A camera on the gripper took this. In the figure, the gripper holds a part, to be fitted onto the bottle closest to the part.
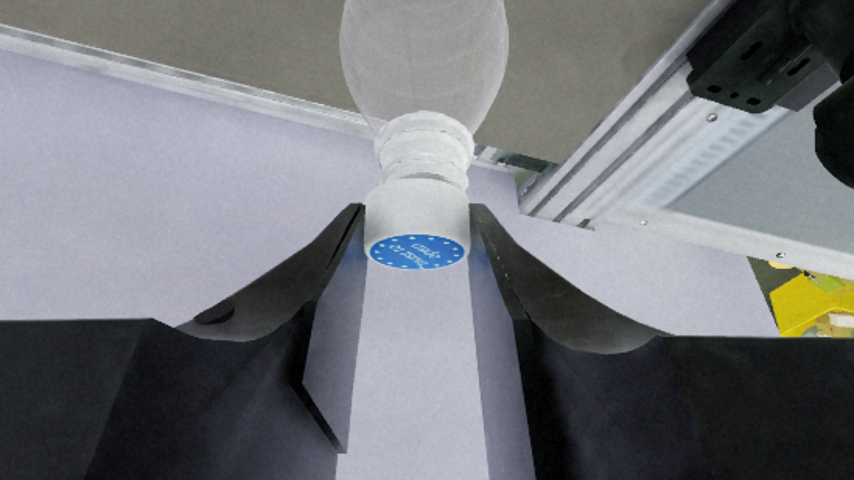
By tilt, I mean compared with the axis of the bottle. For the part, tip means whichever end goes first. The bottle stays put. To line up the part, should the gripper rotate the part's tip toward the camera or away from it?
Rotate the tip 8° away from the camera.
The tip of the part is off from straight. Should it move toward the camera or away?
away
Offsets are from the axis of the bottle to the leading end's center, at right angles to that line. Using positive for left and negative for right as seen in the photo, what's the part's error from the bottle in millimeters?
+2 mm
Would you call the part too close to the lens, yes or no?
Yes
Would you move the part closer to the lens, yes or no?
No
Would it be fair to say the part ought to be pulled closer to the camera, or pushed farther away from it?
pushed
